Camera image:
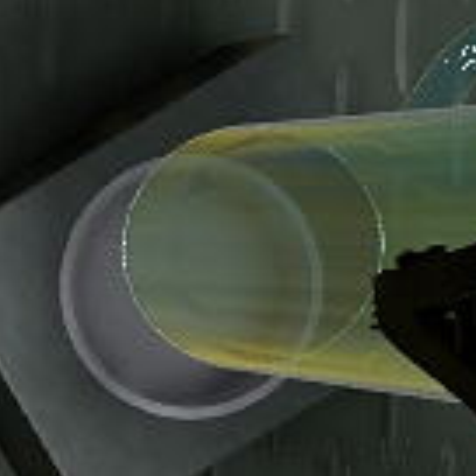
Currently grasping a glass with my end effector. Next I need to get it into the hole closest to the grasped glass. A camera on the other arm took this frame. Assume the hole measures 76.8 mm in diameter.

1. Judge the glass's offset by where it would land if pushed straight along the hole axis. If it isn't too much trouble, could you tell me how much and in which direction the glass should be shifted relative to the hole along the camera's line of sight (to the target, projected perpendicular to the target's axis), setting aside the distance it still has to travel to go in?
11.9 mm toward the camera
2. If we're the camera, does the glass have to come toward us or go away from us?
toward us
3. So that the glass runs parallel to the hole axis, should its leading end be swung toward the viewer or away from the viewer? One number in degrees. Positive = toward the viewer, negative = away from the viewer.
6
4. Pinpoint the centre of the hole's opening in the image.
(191, 286)
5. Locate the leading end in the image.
(251, 247)
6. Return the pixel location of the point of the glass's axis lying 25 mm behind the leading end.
(318, 249)
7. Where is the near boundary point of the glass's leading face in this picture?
(120, 243)
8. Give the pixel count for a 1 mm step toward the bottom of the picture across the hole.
3.2
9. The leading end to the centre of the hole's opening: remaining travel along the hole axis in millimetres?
7.4 mm
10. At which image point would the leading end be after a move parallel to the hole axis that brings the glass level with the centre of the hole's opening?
(230, 247)
